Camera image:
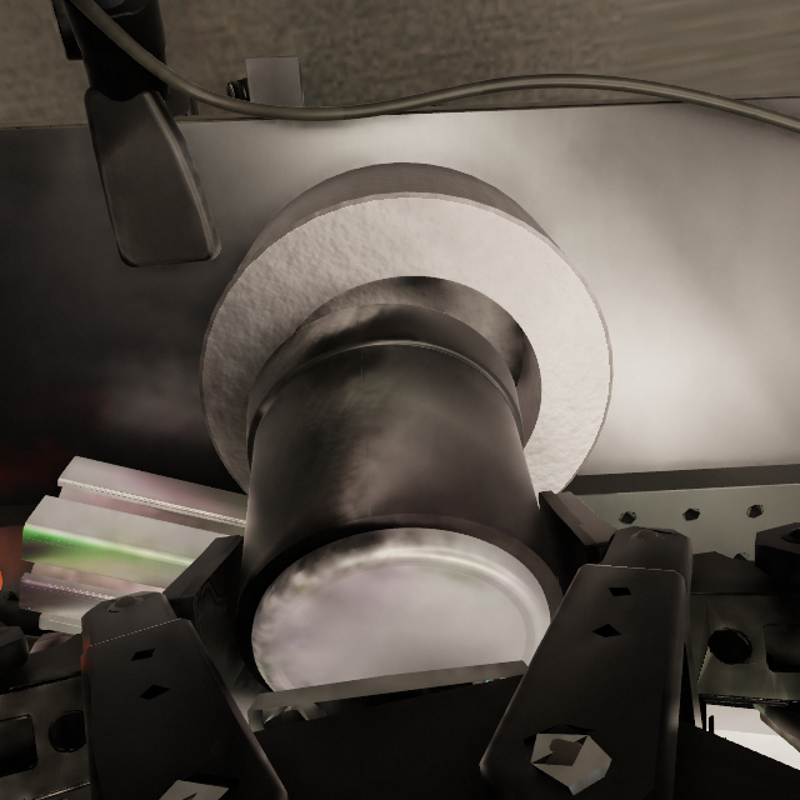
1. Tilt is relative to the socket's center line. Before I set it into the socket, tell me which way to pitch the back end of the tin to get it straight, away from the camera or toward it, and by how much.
Toward the camera by 4°

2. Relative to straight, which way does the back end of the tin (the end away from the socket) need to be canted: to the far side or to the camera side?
Camera side

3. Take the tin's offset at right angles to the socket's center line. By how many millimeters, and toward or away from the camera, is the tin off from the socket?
1 mm away from the camera.

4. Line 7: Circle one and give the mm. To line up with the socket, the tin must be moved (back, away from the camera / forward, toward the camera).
Forward, toward the camera, 1 mm

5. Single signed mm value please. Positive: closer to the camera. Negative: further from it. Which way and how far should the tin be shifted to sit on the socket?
1

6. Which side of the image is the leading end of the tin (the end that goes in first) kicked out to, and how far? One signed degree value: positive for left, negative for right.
2°

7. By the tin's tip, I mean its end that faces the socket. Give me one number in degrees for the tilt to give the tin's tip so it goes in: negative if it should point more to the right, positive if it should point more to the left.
-2°

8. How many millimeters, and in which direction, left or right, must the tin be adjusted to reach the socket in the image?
7 mm, right

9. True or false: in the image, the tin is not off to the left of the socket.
False
